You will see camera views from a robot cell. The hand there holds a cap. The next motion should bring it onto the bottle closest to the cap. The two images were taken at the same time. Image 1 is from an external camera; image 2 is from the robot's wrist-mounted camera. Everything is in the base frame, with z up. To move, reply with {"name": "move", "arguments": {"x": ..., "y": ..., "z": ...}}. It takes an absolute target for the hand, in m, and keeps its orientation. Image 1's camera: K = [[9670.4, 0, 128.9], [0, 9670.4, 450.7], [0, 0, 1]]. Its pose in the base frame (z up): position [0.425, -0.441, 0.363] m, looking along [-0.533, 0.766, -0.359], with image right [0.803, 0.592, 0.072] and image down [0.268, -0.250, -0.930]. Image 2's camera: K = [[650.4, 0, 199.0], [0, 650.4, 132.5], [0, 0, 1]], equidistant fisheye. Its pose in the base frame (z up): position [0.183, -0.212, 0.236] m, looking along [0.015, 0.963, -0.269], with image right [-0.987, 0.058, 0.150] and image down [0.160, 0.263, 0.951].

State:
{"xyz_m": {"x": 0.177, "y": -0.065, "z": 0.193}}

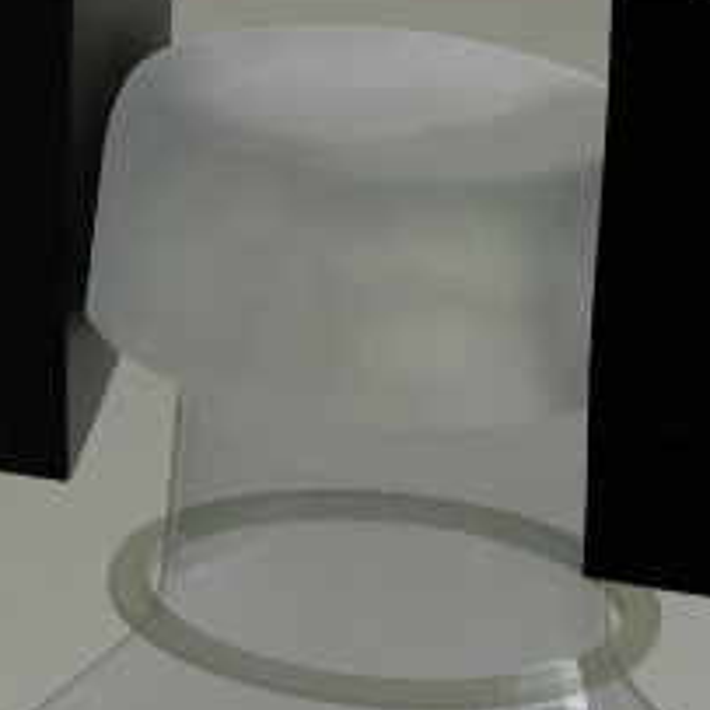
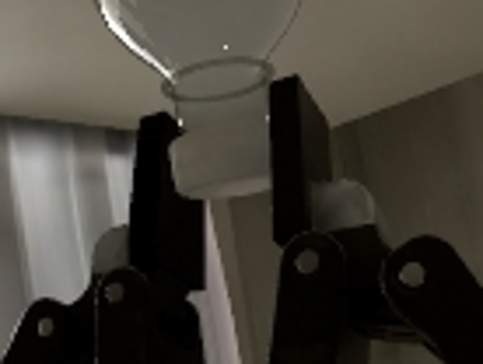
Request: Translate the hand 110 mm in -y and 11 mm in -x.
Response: {"name": "move", "arguments": {"x": 0.166, "y": -0.175, "z": 0.193}}
